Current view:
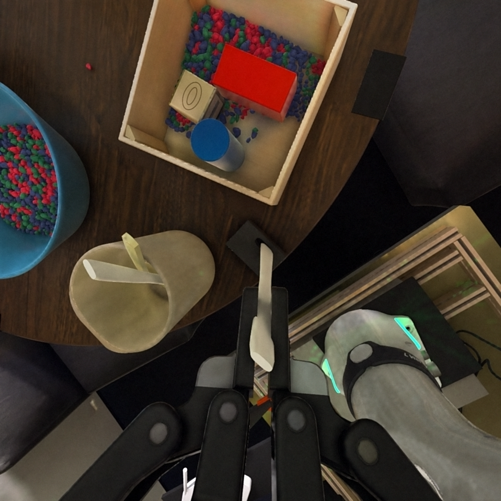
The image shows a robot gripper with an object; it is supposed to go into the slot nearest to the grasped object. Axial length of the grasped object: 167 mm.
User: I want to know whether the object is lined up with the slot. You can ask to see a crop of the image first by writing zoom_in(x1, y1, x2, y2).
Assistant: zoom_in(220, 200, 320, 300)
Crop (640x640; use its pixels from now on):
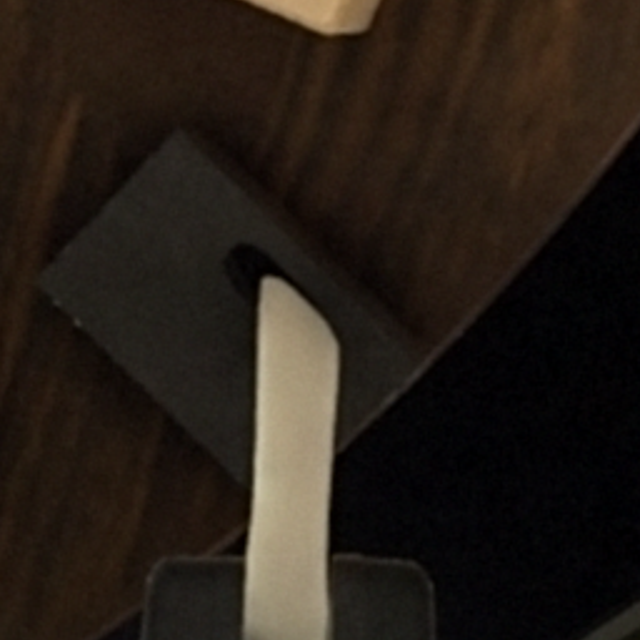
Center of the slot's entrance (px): [275, 297]
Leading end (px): [300, 308]
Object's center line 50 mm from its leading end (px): [296, 394]
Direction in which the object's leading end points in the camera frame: [0.07, -0.21, 0.97]
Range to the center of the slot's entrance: 23.8 cm
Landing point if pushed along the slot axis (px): [301, 306]
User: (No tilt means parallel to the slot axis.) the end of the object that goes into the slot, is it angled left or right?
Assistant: left
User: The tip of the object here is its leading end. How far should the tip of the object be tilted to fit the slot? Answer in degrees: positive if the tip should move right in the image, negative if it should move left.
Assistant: +5°
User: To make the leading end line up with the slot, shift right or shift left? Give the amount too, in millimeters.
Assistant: Left, 4 mm
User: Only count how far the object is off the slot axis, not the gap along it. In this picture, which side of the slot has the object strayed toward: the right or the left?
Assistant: It has strayed toward the right.
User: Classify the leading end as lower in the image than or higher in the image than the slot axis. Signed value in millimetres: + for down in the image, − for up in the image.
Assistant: 1
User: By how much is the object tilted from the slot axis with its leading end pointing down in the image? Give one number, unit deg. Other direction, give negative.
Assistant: -1
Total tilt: 6°
